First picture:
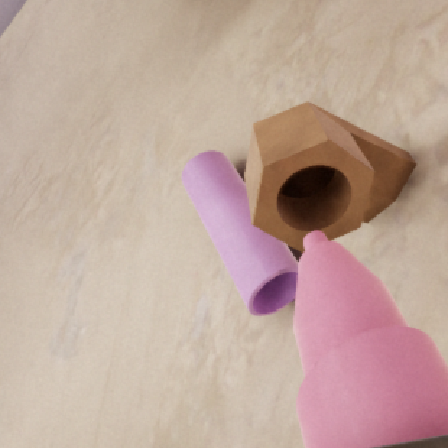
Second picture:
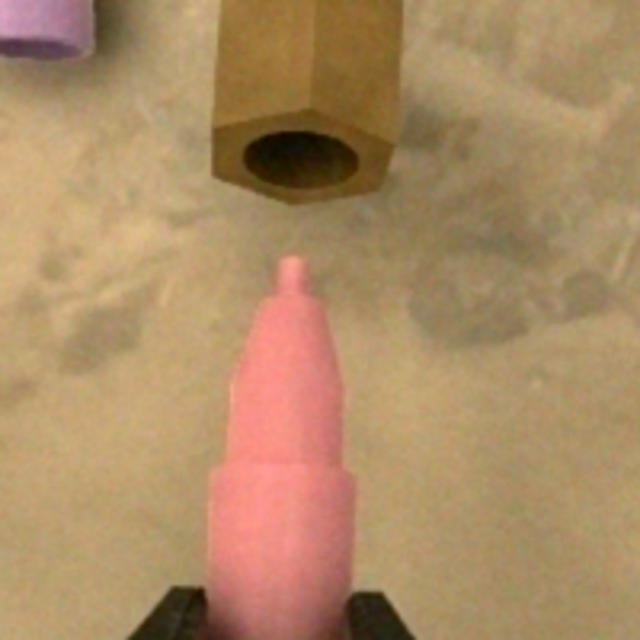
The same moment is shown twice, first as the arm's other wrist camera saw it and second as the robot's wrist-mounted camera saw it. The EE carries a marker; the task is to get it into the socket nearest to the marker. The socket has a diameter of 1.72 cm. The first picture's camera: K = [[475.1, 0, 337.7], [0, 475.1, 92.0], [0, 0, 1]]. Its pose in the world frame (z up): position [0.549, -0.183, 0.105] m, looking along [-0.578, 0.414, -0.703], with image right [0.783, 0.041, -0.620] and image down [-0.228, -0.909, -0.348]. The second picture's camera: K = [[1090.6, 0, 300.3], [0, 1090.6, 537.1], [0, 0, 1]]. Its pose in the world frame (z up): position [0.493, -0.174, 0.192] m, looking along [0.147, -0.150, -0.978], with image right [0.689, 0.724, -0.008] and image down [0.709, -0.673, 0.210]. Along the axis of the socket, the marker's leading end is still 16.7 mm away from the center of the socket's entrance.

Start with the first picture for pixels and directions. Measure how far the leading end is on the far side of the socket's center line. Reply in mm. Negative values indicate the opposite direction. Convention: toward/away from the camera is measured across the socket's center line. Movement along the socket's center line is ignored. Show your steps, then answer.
The first picture: leading end at (313, 236), socket at (314, 199)
The second picture: leading end at (294, 256), socket at (300, 161)
Let g be the gap along the axis, d the offset away from the first picture's camera, and s the offset to the right in the first picture
s ≈ -2.9 mm
In the first picture it looks 6.4 mm out along the axis: 0.58 g + 0.82 d + 0.02 s = 6.4
In the second picture it looks 12.5 mm out along the axis: 0.89 g + 0.38 d + 0.27 s = 12.5
Solving: g = 16.6 mm, d = -3.8 mm
So: -3.8
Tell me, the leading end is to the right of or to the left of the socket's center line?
Left
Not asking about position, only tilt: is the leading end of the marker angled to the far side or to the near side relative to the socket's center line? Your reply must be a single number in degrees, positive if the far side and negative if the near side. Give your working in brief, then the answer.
Leading end at (313, 236)
30 mm back along its center line: (368, 378)
If it were straight, that would be at (360, 377)
The difference has a component of 4.0 px to the far side
At about 5.05 px/mm, that's 4.0 / 5.05 = 0.8 mm
Its rear end leans asin(0.8 / 30) = 2° that way, so its leading end points to the near side
So: -2
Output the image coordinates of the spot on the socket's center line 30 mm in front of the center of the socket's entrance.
(352, 297)
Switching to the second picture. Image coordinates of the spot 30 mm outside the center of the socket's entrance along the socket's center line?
(289, 359)
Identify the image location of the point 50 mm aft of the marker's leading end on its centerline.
(278, 616)
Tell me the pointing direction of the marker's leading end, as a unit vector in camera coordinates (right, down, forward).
[0.04, -0.99, 0.11]
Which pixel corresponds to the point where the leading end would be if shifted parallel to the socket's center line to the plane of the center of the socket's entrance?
(301, 144)
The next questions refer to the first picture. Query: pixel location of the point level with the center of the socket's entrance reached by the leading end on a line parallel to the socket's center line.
(297, 190)
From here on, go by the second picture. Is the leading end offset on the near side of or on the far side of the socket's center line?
Near side
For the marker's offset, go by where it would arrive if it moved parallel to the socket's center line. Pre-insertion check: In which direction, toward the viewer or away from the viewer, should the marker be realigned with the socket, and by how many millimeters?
Away from the viewer, 4.8 mm
